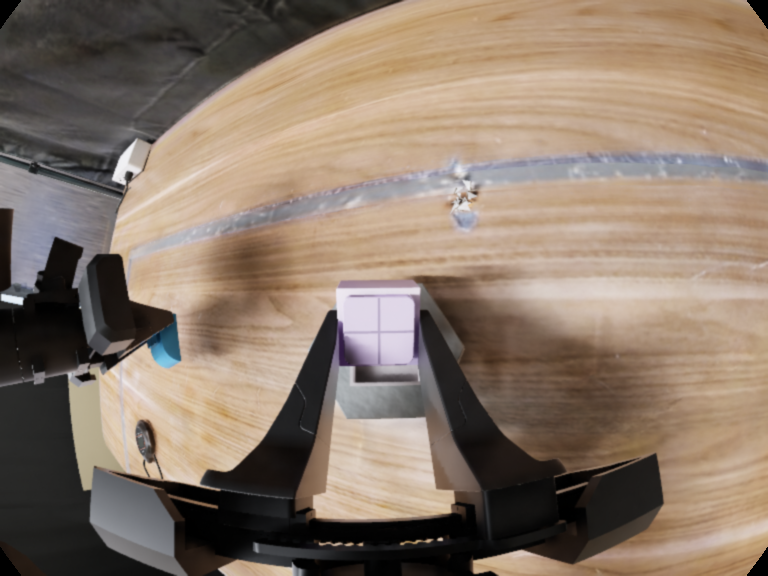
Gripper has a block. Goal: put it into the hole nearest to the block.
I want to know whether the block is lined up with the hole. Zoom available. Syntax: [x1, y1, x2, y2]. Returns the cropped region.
[310, 240, 490, 420]
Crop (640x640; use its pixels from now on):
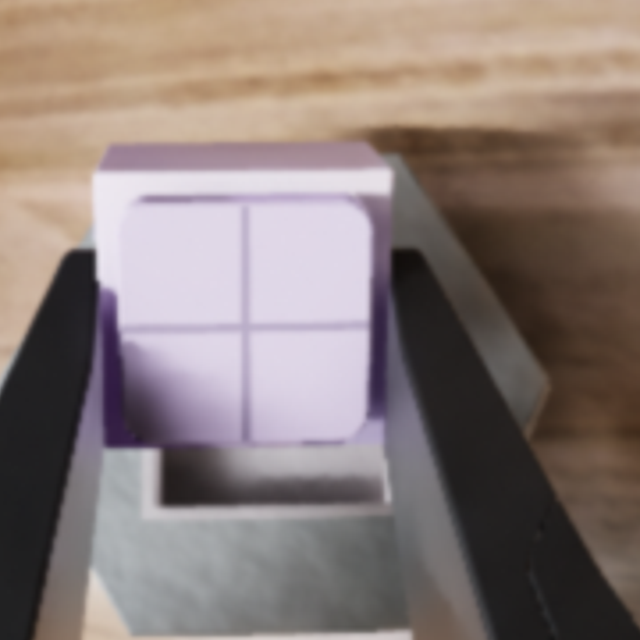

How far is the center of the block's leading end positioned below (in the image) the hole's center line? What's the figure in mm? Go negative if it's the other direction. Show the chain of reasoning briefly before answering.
Leading end at (238, 268), hole at (270, 389)
Gap along the axis ≈ 28.0 mm
Pushed straight in, it lands at (245, 311)
Its miss has a component of 77.8 px toward the top of the picture
Scale that way ≈ 6.71 px/mm
Offset = 77.8 / 6.71 = 11.6 mm
=> -11.6

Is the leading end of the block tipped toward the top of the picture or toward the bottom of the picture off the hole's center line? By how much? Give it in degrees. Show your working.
Leading end at (238, 268)
20 mm back along its center line: (245, 317)
If it were straight, that would be at (232, 225)
The difference has a component of 87.0 px toward the bottom of the picture
At about 9.11 px/mm, that's 87.0 / 9.11 = 9.5 mm
Its back end leans asin(9.5 / 20) = 28° that way, so its leading end points toward the top of the picture
=> up, 28°

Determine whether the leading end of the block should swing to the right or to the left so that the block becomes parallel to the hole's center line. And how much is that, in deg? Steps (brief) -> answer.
Leading end at (238, 268)
20 mm back along its center line: (245, 317)
If it were straight, that would be at (232, 225)
The difference has a component of 12.2 px to the right
At about 9.35 px/mm, that's 12.2 / 9.35 = 1.3 mm
Its back end leans asin(1.3 / 20) = 4° that way, so its leading end points to the left
=> right, 4°

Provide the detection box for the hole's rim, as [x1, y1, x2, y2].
[153, 272, 392, 507]

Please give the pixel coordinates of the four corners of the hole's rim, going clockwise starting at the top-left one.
(153, 277), (382, 272), (392, 502), (154, 507)

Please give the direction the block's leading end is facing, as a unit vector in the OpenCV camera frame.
[-0.05, -0.18, 0.98]

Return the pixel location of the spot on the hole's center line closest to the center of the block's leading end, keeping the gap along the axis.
(269, 360)
